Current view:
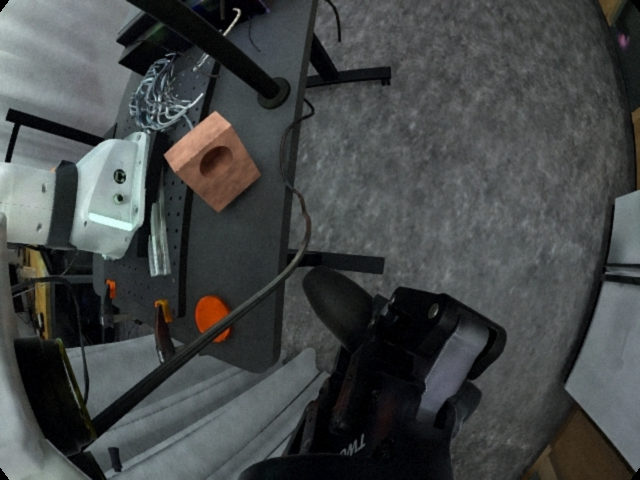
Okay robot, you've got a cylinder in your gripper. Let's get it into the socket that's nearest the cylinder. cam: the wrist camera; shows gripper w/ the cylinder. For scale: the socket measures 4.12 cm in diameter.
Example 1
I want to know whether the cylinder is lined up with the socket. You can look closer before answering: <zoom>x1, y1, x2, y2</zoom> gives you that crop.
<zoom>140, 120, 390, 370</zoom>
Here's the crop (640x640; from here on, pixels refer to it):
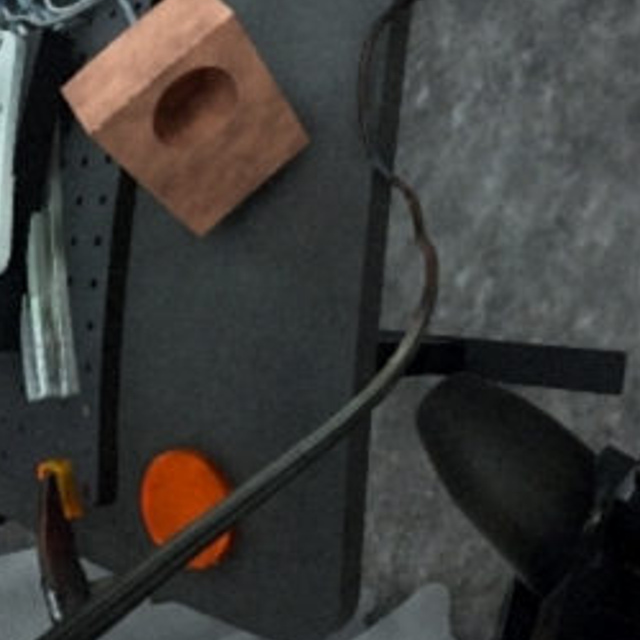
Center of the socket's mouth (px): (196,109)
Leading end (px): (445,402)
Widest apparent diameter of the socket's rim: 97 px
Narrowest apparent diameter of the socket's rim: 69 px
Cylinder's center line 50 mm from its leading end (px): (553,511)
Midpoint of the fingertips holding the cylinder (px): (588,534)
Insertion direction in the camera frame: [-0.66, -0.67, 0.33]
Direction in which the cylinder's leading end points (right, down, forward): [-0.60, -0.53, 0.60]
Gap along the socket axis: 163 mm
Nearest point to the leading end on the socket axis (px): (452,395)
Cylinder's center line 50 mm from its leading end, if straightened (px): (556,521)
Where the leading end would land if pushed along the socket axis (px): (190,113)

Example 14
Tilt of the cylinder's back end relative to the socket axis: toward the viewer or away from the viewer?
Toward

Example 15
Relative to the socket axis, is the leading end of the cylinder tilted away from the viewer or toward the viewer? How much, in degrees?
Away, 18°
